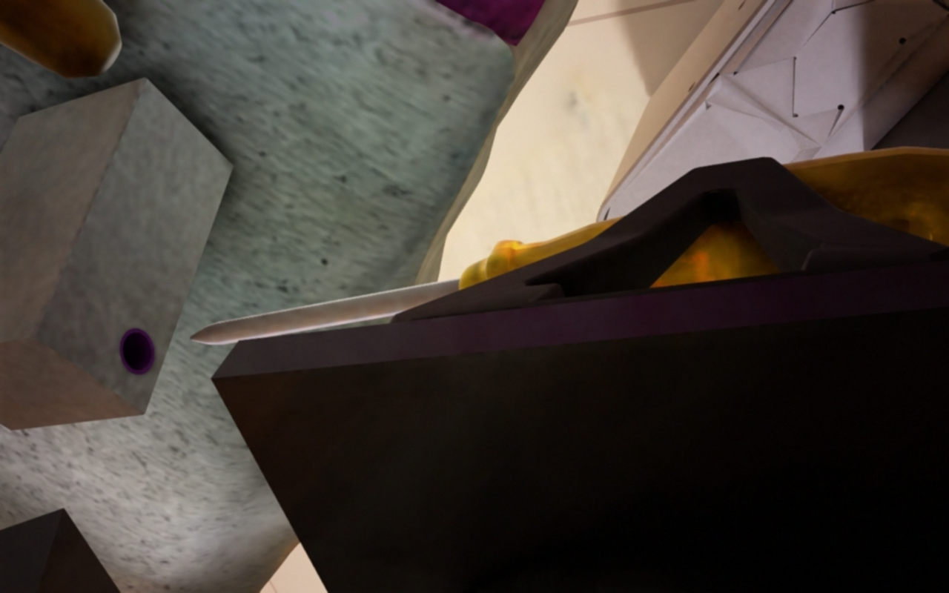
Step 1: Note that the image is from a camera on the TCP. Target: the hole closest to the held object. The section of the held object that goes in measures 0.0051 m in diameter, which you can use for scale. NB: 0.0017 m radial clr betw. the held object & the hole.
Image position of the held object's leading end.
(191, 338)
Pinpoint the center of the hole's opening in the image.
(137, 351)
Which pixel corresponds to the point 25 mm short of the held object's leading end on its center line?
(281, 322)
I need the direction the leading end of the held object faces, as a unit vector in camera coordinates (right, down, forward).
[-0.88, 0.15, 0.45]
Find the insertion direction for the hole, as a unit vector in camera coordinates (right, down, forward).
[-0.87, 0.14, 0.47]
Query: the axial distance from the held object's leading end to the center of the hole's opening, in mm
12 mm
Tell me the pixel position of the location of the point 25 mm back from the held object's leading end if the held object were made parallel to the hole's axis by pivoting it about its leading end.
(279, 324)
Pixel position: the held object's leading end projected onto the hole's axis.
(176, 345)
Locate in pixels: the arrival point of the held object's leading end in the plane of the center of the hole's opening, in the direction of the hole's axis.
(152, 344)
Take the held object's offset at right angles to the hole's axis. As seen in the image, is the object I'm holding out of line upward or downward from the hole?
upward
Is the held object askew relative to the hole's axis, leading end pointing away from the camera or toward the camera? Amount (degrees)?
Toward, 1°
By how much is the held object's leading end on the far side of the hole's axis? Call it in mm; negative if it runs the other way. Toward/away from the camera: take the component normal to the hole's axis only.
5
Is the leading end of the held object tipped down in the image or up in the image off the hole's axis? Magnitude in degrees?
Down, 1°
